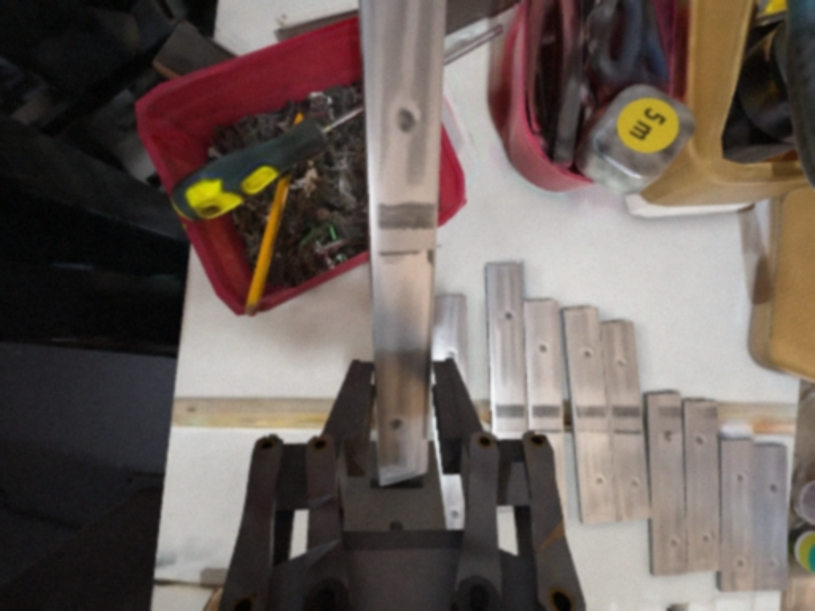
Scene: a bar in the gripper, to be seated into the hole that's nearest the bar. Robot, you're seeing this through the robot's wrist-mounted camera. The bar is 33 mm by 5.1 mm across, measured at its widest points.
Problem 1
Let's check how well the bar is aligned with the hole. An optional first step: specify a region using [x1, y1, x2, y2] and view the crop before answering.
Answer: [280, 300, 510, 530]
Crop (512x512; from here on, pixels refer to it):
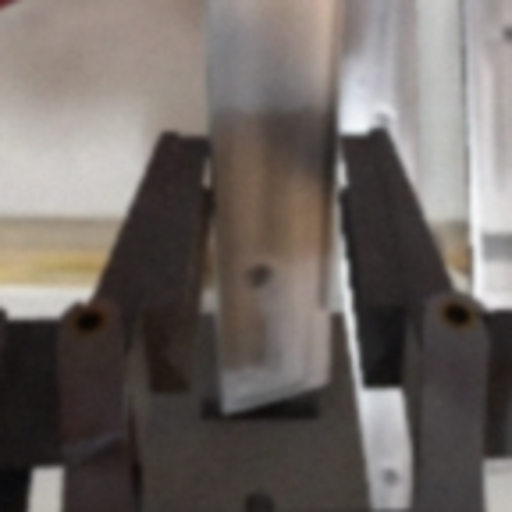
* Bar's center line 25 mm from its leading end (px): (275, 329)
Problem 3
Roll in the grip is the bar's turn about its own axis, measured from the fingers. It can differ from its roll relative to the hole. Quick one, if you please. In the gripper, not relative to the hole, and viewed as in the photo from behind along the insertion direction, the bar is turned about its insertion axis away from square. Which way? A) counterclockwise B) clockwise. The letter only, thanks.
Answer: A
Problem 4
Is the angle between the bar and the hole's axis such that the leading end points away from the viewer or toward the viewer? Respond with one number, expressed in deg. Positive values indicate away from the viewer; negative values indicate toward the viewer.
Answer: -1
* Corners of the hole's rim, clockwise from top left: (201, 396), (317, 395), (319, 420), (199, 421)
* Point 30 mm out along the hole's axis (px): (261, 336)
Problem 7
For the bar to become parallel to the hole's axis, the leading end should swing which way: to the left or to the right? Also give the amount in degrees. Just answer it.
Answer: 2 deg left
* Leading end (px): (274, 392)
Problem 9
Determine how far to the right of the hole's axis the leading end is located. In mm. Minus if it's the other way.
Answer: +4.5
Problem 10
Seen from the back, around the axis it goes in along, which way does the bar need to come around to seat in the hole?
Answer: Clockwise
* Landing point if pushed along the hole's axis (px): (274, 414)
